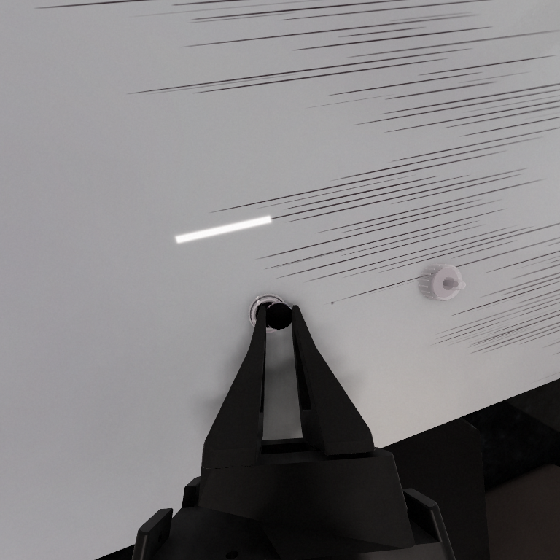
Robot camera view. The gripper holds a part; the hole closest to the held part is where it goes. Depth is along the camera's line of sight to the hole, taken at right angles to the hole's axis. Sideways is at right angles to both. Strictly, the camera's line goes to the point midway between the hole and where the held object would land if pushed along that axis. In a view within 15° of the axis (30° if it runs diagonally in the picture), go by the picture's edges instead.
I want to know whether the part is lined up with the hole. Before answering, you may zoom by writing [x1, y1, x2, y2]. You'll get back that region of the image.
[220, 250, 320, 350]
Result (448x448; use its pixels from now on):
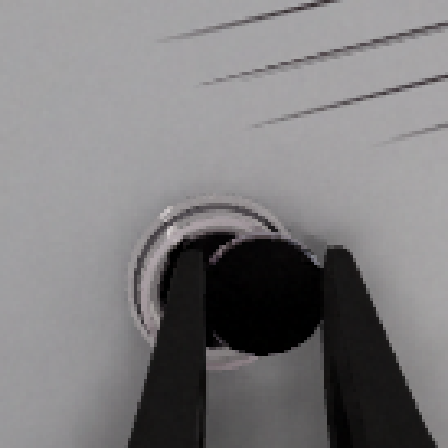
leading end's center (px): (262, 290)
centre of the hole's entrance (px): (220, 294)
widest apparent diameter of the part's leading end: 126 px
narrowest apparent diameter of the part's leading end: 118 px
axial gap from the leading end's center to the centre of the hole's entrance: 0.27 cm
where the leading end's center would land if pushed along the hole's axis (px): (260, 285)
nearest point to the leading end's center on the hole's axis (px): (221, 300)

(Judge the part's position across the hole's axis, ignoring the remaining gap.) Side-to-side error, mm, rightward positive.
6.5 mm

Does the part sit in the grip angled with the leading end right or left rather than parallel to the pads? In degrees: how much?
Hard to tell from this view: probably between 9° left and 29° right. I'd look again from closer, or from another side.
